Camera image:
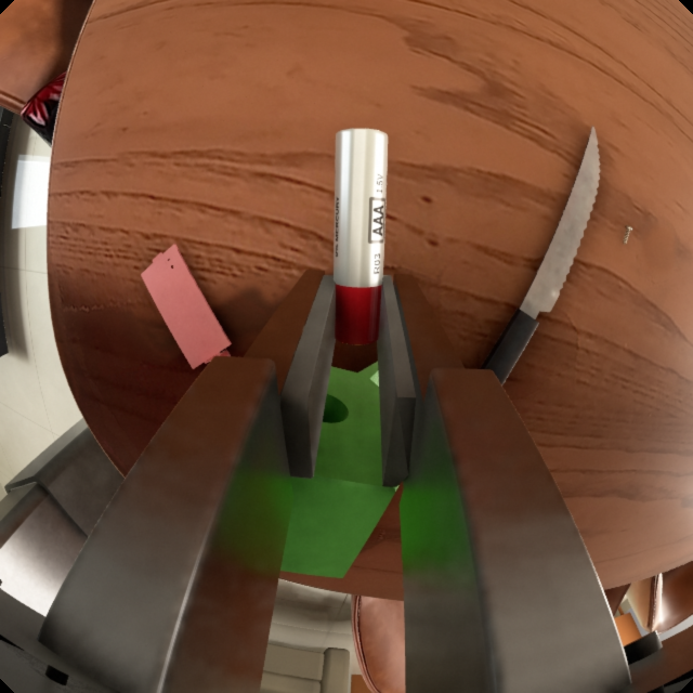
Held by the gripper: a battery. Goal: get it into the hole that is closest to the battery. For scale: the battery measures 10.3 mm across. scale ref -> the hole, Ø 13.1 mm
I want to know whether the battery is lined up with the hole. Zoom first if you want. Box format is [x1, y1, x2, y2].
[180, 140, 480, 440]
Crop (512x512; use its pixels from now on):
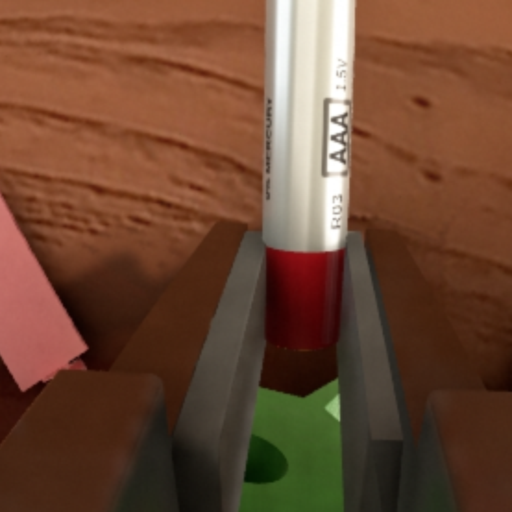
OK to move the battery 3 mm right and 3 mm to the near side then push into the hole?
Not yet. That move goes the wrong way. Tilt the battery's back end 15 deg right and 5 deg to the far side, pivoting on its leading end. Move the battery 3 mm left and 3 mm to the near side. Then push it straight in.
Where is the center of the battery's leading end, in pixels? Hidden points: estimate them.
[301, 344]
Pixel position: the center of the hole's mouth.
[242, 454]
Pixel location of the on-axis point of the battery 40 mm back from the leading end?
[310, 24]
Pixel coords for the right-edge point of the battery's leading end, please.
[340, 346]
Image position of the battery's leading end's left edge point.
[262, 341]
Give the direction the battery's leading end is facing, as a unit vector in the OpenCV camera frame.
[-0.02, 0.92, 0.40]
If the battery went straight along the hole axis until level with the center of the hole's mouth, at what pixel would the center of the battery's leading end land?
[264, 451]
